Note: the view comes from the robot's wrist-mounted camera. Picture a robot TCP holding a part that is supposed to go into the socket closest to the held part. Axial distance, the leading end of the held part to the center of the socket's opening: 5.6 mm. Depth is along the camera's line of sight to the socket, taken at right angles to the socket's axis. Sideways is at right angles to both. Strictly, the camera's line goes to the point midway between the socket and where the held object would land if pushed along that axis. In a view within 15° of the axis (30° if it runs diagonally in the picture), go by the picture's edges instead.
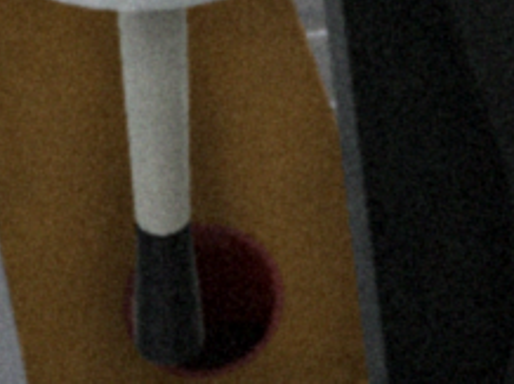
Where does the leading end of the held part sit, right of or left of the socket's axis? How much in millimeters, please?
left, 3.2 mm

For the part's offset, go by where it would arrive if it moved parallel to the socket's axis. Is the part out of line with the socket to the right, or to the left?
left

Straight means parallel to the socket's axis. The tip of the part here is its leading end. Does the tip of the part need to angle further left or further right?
Further right

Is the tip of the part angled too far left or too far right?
Too far left

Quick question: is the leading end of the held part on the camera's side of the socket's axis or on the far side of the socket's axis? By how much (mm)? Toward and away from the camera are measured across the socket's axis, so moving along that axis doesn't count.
camera's side, 4.6 mm

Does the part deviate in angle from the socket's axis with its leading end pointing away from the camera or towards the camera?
towards

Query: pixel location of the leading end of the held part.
[169, 343]

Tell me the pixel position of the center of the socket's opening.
[202, 298]

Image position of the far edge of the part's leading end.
[157, 321]

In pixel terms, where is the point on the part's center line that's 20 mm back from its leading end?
[156, 87]

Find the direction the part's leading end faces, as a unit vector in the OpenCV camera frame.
[0.04, 0.91, 0.42]

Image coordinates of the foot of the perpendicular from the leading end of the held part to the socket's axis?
[189, 264]

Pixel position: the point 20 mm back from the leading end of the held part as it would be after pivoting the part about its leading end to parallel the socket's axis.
[108, 206]

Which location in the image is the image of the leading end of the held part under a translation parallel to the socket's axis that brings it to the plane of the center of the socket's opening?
[183, 375]
